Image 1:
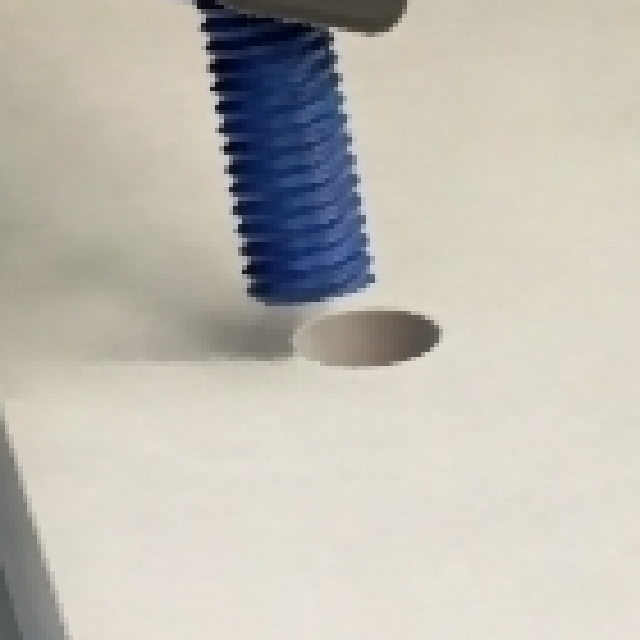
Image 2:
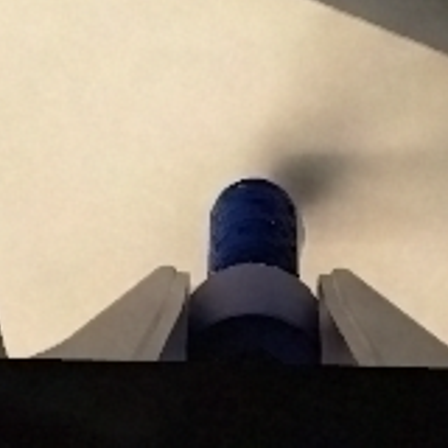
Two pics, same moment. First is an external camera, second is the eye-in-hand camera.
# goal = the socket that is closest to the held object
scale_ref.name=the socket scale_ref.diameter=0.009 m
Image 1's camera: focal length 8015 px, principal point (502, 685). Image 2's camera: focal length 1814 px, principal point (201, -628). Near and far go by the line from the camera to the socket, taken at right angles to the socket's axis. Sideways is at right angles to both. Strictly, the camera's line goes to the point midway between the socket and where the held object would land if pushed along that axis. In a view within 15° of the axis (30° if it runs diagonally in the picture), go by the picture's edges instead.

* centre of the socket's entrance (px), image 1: (366, 336)
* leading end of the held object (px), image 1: (311, 289)
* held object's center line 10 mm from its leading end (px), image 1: (284, 131)
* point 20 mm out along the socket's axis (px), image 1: (345, 32)
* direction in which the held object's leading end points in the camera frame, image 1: [0.16, 0.95, 0.26]
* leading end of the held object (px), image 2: (253, 217)
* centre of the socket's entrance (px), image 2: (258, 231)
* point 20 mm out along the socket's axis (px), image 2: (210, 348)
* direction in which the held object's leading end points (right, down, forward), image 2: [0.03, -0.02, 1.00]
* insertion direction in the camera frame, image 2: [0.23, -0.04, 0.97]
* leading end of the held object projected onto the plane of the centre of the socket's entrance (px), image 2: (261, 197)
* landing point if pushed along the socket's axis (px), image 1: (316, 347)
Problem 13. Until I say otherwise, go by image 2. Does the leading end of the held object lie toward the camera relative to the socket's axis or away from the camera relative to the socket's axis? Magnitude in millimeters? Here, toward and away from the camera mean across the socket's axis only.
3.2 mm toward
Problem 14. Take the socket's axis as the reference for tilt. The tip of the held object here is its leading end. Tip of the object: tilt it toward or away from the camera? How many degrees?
Toward, 5°
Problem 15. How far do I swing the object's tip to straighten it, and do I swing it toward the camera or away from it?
5°, toward the camera
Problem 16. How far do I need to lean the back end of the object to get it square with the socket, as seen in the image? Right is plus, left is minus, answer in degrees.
-10°
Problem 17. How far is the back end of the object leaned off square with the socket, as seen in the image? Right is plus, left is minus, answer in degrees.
10°
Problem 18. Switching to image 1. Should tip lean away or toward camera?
away
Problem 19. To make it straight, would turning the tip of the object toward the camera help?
No
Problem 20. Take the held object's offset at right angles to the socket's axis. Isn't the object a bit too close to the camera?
Yes
